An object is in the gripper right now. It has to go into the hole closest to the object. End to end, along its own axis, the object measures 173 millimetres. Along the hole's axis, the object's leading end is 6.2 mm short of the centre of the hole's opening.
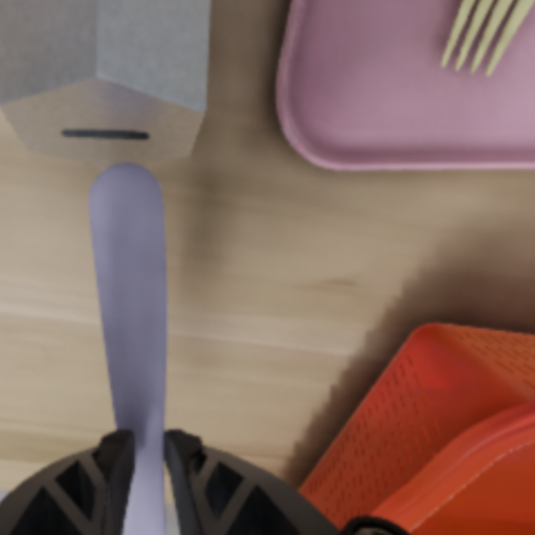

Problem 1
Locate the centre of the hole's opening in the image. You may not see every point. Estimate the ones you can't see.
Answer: x=105, y=134
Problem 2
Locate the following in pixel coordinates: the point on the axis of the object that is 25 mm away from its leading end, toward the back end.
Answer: x=129, y=262
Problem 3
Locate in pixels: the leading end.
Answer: x=125, y=163
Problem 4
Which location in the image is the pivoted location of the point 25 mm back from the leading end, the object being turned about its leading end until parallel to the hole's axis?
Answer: x=123, y=262
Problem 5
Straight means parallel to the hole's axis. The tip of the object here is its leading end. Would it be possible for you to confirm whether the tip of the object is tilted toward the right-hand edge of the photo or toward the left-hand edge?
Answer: It is tilted toward the left-hand edge.
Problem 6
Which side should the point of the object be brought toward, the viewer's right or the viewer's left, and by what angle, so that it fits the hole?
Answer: The viewer's right, 4°
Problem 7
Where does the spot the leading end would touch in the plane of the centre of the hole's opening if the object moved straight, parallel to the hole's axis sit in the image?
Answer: x=125, y=137
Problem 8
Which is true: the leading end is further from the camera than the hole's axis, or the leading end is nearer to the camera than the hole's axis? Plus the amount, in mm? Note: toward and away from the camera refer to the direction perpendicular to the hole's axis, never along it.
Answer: 2 mm further
